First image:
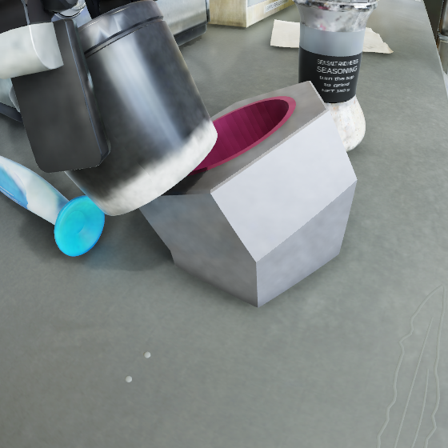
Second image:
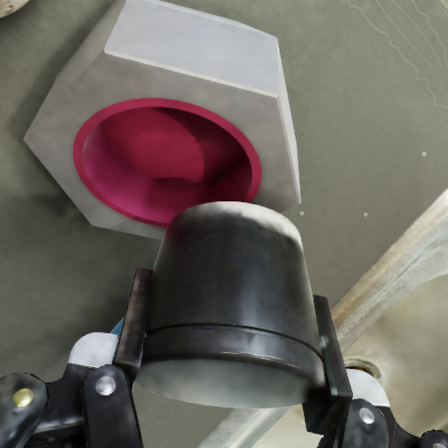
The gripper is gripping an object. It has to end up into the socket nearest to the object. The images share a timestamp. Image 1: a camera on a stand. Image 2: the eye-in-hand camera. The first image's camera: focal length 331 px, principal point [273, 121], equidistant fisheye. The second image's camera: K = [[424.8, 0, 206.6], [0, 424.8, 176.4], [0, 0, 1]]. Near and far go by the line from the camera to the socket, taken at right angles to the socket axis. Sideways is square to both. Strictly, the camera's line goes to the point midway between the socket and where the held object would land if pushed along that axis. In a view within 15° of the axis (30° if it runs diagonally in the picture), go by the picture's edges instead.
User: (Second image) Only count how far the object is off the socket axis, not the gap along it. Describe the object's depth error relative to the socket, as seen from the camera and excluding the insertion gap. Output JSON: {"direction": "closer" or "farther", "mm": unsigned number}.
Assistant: {"direction": "farther", "mm": 25.2}
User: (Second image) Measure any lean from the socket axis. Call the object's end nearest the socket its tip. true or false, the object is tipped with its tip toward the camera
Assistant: true
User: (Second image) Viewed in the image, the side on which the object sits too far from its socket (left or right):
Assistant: Right
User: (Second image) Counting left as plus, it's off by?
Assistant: -26.0 mm
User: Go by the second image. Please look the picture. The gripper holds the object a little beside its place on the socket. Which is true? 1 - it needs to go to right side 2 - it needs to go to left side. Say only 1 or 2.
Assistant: 2
